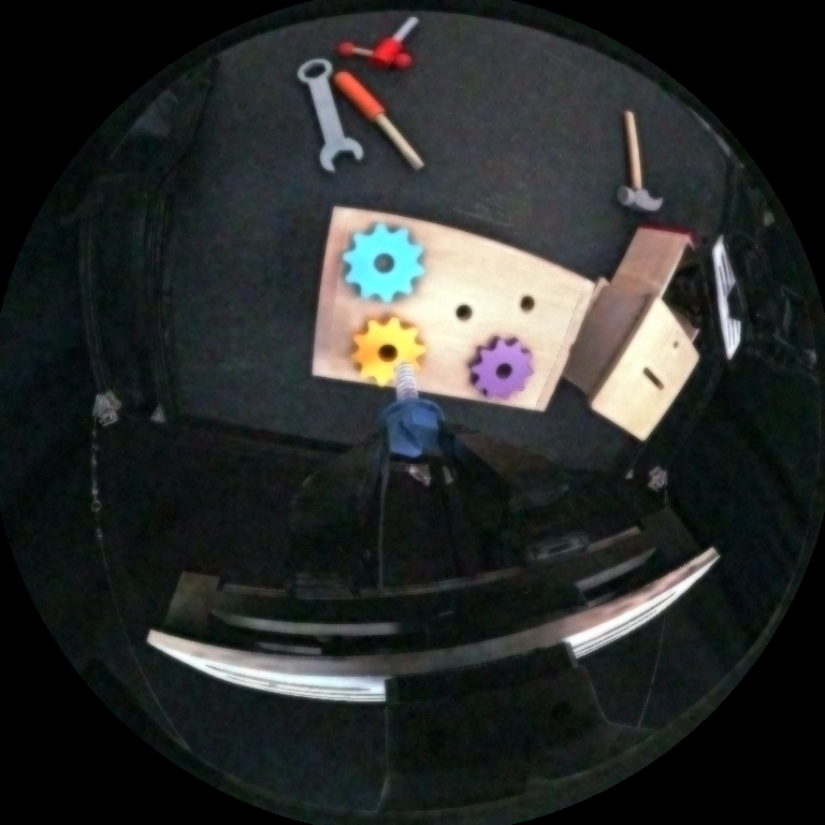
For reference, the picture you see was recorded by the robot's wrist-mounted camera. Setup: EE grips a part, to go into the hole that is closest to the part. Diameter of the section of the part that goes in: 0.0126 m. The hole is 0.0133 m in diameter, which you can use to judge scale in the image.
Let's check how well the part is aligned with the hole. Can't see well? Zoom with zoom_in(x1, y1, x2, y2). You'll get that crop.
zoom_in(360, 320, 470, 430)
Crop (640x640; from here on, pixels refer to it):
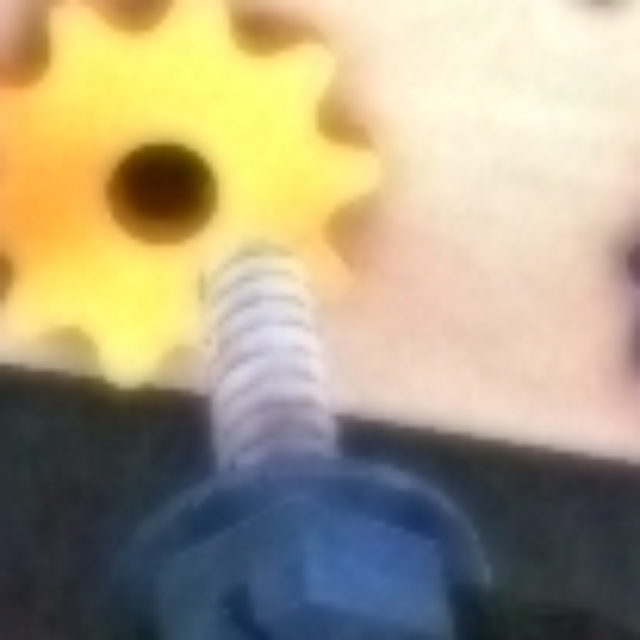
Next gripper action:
Swing the part's rear end 14° toward the viewer, pivoting on its leading end. Move the part 9 mm to the left and 1 mm toward the viewer. Then guide it straight in.
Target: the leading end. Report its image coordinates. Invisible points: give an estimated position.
x=248, y=277
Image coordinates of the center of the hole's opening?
x=162, y=195
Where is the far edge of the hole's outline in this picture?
x=166, y=246
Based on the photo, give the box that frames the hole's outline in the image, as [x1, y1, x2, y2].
[107, 143, 217, 246]
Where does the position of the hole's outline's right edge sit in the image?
x=217, y=190
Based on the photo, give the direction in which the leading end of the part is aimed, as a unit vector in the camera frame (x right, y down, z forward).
[-0.10, -0.72, 0.69]
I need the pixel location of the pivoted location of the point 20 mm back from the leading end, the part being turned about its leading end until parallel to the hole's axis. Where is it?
x=259, y=359
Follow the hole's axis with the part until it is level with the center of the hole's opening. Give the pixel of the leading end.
x=237, y=197
